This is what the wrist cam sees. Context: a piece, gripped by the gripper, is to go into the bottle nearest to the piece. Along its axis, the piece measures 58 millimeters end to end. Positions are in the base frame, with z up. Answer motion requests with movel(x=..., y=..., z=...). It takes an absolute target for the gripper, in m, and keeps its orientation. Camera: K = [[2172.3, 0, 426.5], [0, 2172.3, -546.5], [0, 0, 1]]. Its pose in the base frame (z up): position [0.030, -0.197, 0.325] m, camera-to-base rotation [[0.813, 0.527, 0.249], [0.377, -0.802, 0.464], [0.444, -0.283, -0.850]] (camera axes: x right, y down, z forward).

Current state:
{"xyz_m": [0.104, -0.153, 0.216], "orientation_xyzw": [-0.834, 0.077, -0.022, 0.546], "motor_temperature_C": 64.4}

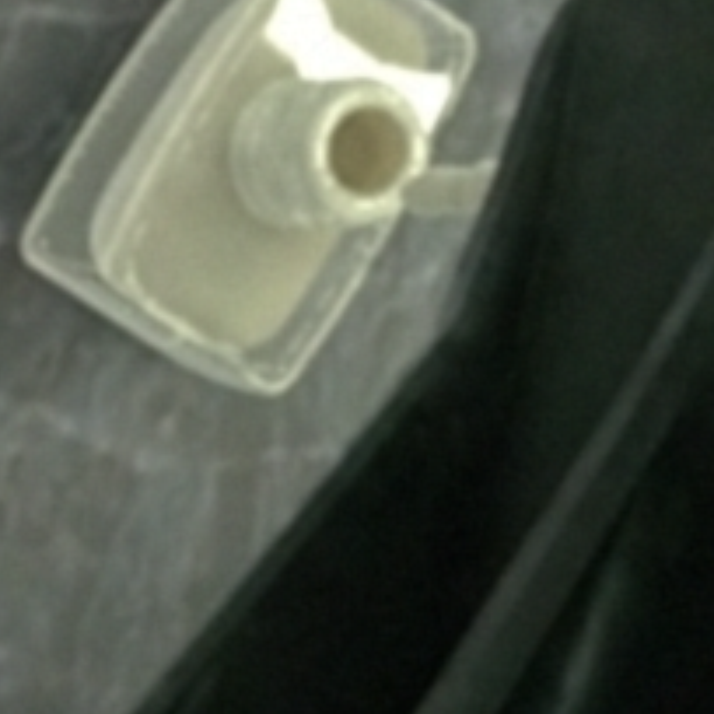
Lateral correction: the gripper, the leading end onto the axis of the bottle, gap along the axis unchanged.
movel(x=0.103, y=-0.150, z=0.216)
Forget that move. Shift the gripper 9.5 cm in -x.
movel(x=0.009, y=-0.153, z=0.216)
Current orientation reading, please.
[-0.834, 0.077, -0.022, 0.546]
